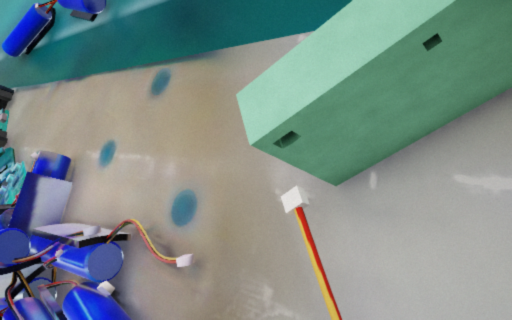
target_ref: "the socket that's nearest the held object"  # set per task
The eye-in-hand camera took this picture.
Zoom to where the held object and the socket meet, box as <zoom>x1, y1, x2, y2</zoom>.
<zoom>170, 70, 420, 320</zoom>
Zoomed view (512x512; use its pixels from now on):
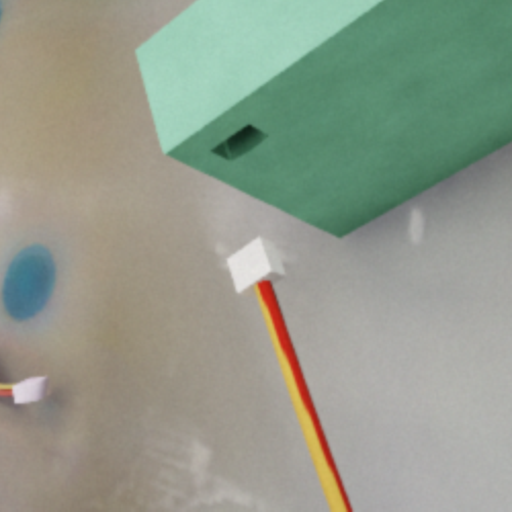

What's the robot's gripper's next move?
Swing the held object's back end 7° to the far side, pivoting on its leading end. Roll it 3° clockwise, as seen from its back end. Shift the held object 3 mm right and 6 mm to the near side. Then slide it straight in.

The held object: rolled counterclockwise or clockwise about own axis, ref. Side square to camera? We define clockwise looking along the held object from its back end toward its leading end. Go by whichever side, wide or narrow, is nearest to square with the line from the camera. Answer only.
counterclockwise
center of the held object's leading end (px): x=251, y=250
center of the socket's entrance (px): x=240, y=143
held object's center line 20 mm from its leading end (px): x=292, y=396
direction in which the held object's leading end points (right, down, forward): [-0.17, -0.76, 0.63]
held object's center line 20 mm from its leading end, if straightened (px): x=299, y=402
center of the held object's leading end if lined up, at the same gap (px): x=266, y=221
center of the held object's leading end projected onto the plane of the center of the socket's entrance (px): x=227, y=175
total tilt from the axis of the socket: 7°
